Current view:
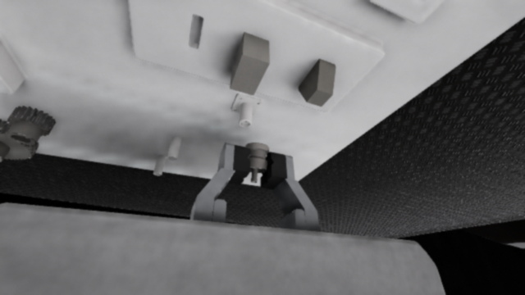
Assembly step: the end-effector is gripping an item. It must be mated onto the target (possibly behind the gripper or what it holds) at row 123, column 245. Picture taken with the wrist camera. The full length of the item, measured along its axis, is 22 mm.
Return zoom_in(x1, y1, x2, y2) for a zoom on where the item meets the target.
zoom_in(210, 90, 310, 190)
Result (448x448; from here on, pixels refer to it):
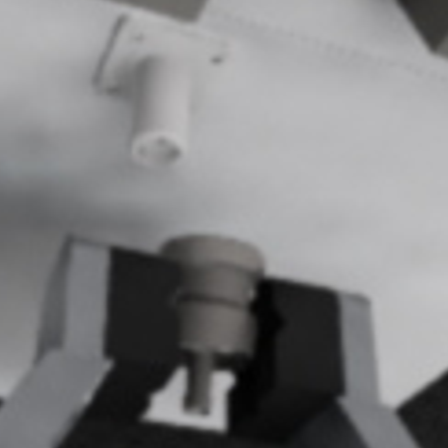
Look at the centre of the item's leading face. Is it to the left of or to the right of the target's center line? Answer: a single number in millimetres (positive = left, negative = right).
-8.2
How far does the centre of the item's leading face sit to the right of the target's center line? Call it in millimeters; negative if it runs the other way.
8.2
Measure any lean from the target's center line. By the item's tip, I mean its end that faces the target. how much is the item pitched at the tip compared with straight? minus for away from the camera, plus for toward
+12°
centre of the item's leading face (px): (212, 253)
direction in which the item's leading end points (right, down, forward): [0.09, -0.94, 0.33]
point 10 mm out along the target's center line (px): (155, 208)
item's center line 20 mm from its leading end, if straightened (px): (210, 388)
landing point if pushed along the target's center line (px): (214, 152)
